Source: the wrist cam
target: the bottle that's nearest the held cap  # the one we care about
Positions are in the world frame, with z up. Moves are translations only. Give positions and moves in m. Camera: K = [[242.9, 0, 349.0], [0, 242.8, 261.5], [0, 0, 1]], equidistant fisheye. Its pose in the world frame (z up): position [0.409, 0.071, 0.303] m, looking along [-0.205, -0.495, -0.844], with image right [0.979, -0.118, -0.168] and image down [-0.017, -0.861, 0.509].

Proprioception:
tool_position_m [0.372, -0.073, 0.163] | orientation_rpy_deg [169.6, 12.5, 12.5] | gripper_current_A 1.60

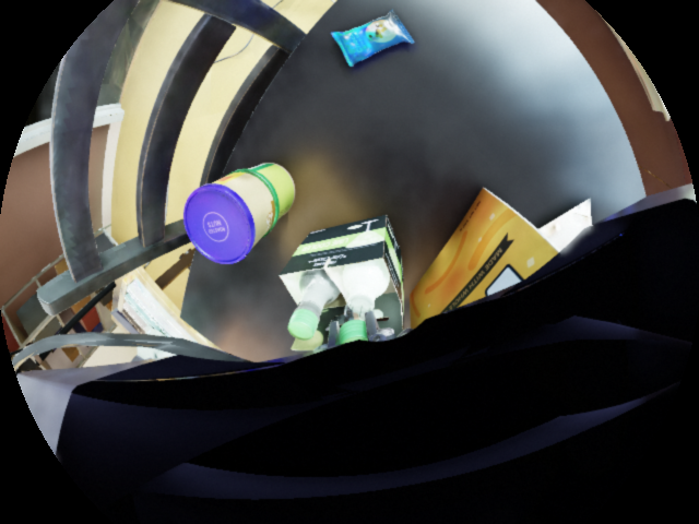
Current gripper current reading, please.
1.60 A
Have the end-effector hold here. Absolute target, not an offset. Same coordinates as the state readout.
[0.372, -0.073, 0.163]
